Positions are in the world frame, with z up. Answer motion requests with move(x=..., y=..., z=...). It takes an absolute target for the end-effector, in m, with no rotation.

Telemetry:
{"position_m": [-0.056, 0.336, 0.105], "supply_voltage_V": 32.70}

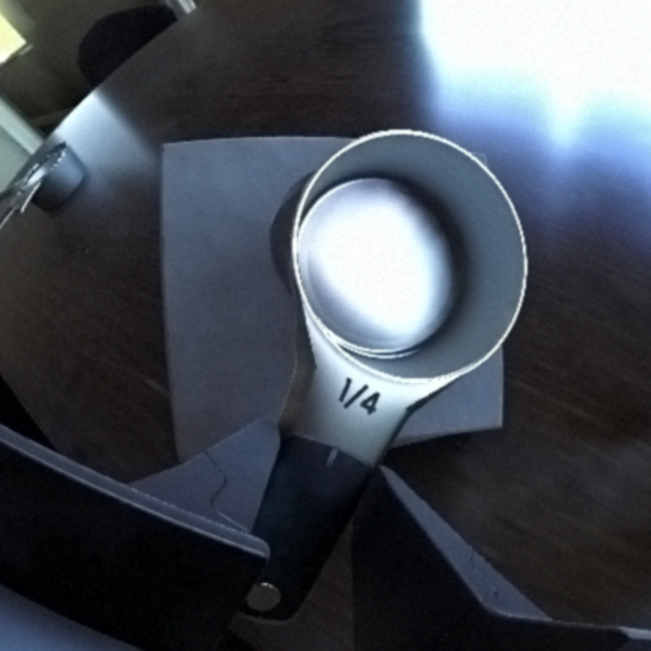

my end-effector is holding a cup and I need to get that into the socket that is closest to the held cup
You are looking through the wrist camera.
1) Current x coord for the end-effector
-0.056

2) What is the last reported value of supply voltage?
32.70 V
